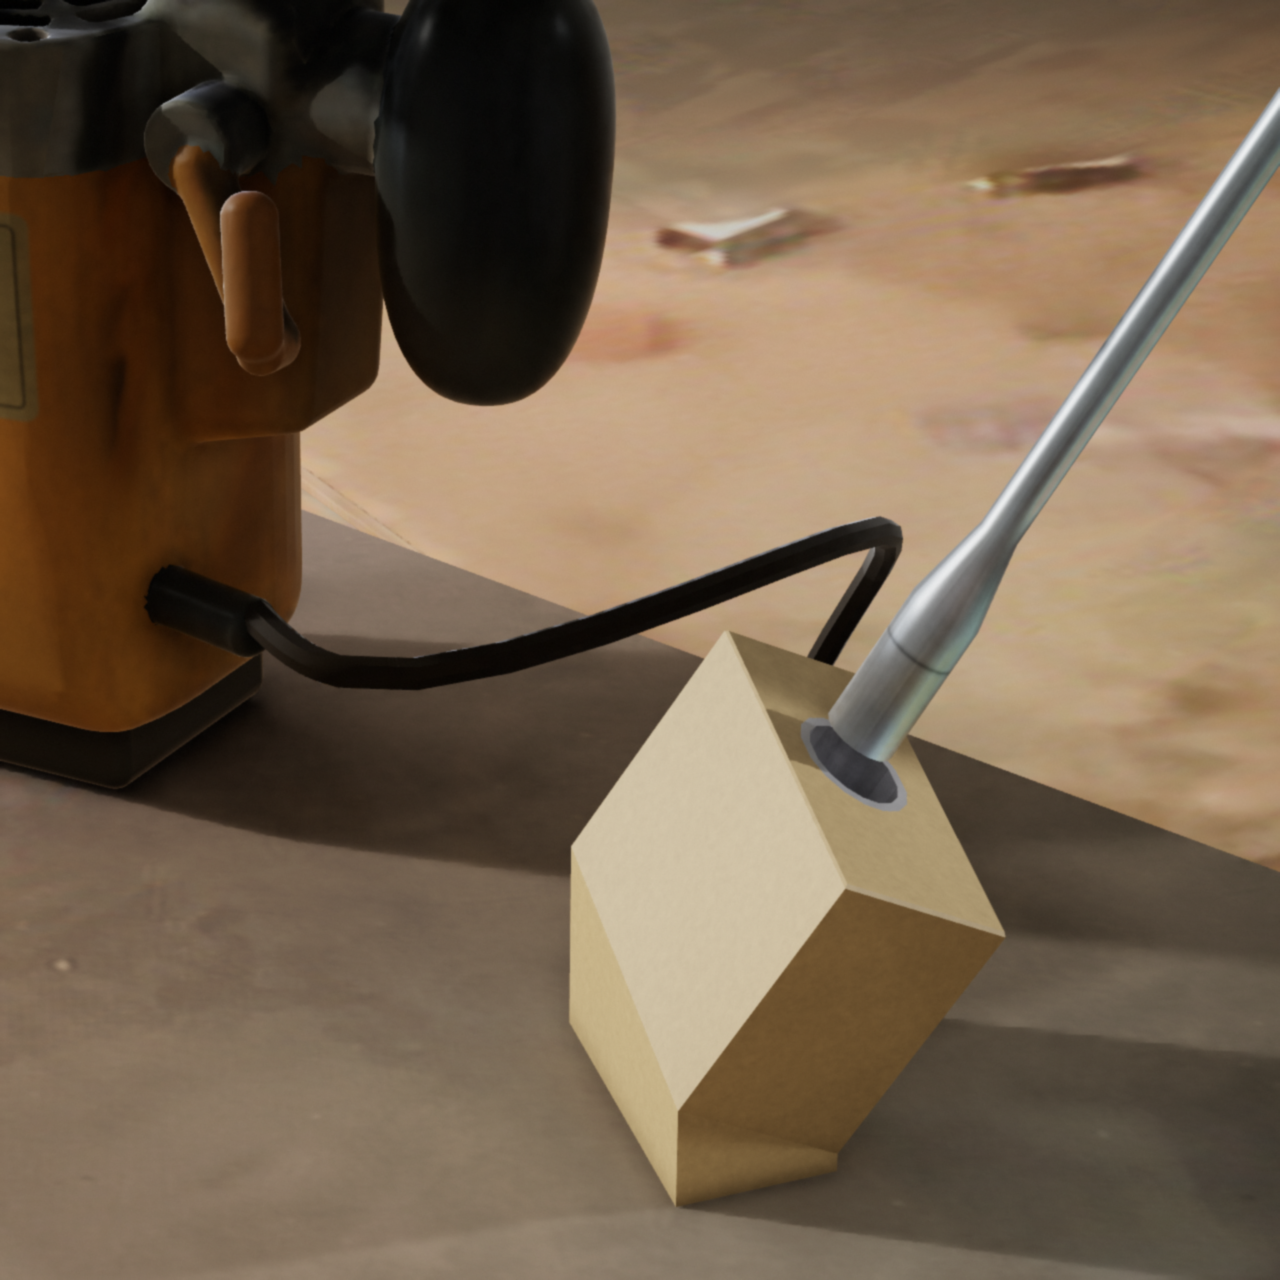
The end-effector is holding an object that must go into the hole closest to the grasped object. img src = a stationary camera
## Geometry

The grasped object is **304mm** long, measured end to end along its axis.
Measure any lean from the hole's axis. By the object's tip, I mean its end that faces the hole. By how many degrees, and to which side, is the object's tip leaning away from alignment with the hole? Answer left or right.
3 degrees, right

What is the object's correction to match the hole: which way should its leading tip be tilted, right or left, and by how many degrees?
Left, 3 degrees

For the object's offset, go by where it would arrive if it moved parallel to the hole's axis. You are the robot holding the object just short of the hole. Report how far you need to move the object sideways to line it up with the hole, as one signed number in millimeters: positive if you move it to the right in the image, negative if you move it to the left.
+2.2 mm

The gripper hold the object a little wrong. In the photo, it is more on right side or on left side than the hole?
Left side

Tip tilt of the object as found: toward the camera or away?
As found, the tip is tilted 3° toward the camera.

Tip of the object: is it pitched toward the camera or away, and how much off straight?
Toward, 3°

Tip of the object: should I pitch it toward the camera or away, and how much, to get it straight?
Away, 3°
